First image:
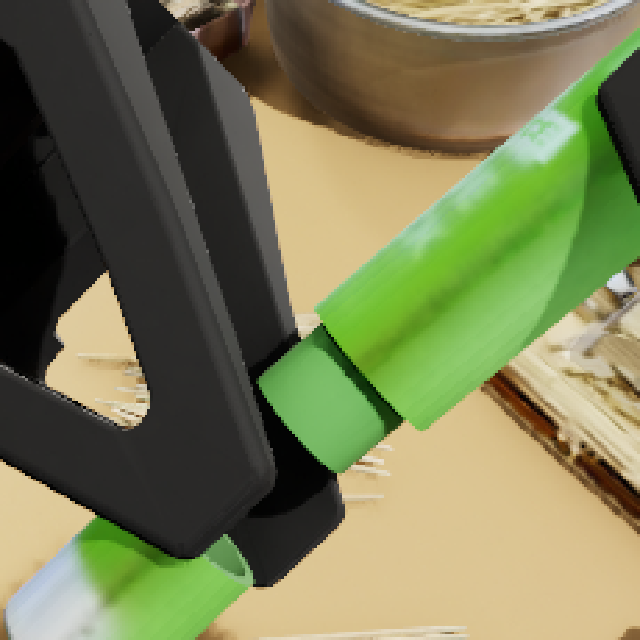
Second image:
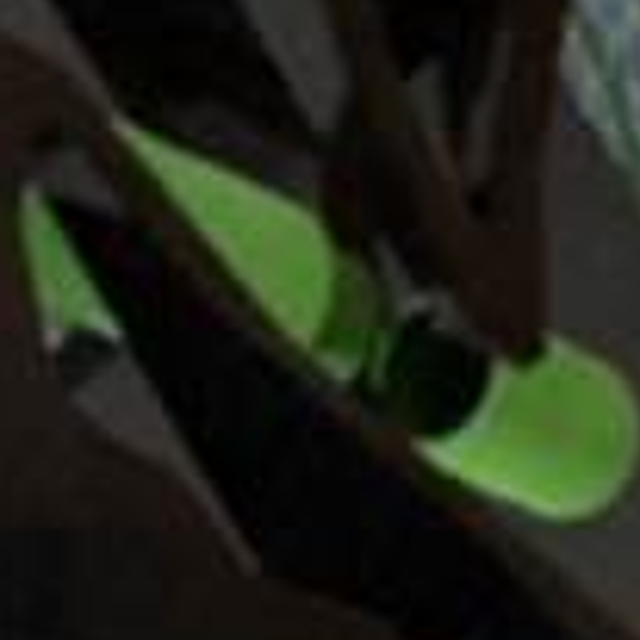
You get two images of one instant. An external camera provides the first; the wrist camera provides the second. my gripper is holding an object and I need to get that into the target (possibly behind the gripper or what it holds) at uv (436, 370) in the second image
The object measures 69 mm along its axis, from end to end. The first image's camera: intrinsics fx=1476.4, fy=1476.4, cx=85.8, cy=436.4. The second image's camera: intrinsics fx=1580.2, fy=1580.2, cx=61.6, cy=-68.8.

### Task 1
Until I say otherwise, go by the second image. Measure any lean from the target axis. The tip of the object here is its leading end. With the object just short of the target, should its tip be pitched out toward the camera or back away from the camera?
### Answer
Out toward the camera
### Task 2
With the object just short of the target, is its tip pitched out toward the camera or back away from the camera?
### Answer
Back away from the camera
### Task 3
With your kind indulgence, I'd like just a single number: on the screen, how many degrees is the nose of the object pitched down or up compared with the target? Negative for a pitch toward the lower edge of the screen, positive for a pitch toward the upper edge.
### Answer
+2°
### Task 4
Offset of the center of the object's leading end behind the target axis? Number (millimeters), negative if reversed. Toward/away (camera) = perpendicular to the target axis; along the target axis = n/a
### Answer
0
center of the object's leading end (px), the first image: [299, 426]
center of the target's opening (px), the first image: [197, 526]
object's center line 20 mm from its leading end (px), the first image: [434, 312]
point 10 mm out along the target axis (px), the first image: [257, 468]
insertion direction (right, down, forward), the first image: [-0.69, 0.69, 0.22]
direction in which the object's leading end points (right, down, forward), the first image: [-0.73, 0.64, 0.25]
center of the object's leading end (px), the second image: [327, 321]
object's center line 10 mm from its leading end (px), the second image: [263, 293]
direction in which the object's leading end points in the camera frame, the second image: [0.75, 0.41, 0.52]
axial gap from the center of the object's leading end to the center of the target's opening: 17 mm
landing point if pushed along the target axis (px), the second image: [433, 373]
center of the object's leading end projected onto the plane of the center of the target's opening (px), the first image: [195, 526]
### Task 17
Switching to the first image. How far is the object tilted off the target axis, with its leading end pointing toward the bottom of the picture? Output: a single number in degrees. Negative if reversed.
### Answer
-4
